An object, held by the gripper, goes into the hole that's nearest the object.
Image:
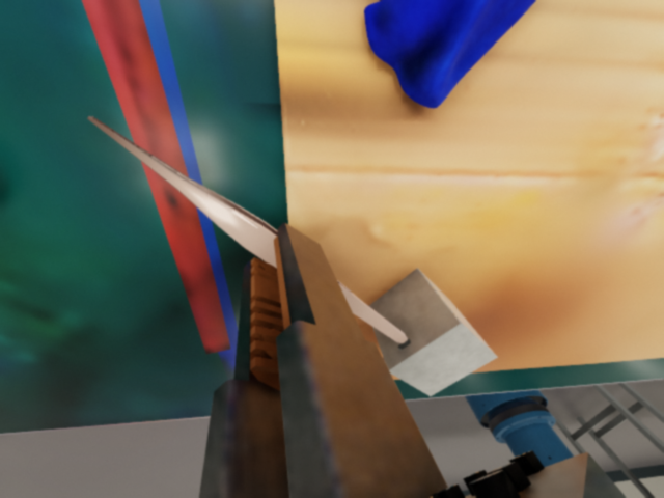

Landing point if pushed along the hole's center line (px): (405, 341)
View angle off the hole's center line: 39 degrees
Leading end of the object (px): (404, 340)
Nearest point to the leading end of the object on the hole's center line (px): (402, 343)
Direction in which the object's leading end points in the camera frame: [0.73, 0.58, 0.36]
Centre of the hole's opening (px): (404, 344)
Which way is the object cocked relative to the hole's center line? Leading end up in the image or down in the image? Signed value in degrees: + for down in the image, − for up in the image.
0
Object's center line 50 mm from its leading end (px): (325, 284)
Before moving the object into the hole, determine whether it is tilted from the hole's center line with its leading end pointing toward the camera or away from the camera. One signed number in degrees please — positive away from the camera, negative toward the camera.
-3
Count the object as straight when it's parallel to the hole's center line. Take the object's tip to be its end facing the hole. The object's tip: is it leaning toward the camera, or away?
toward
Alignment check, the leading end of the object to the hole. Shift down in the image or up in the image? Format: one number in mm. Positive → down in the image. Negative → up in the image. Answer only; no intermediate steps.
1.6
